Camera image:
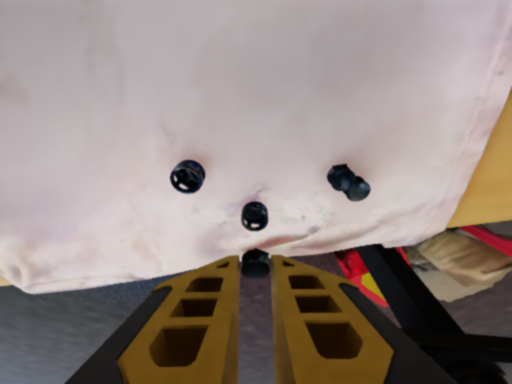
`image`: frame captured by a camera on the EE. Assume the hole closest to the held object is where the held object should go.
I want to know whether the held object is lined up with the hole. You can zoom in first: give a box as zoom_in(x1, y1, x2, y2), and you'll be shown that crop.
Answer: zoom_in(200, 190, 300, 290)
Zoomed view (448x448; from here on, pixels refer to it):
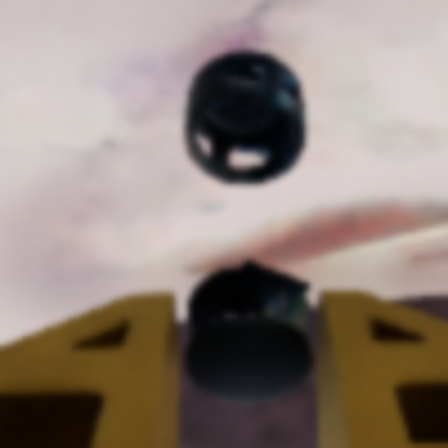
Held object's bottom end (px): (247, 305)
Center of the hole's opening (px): (245, 142)
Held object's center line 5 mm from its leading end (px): (248, 345)
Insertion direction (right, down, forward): [-0.01, -0.52, 0.85]
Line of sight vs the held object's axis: 51°
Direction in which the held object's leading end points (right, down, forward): [-0.01, -0.53, 0.85]
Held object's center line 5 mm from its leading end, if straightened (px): (248, 345)
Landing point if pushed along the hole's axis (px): (246, 152)

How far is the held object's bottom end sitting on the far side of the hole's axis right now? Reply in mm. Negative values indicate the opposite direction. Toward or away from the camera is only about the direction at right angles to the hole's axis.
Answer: +2
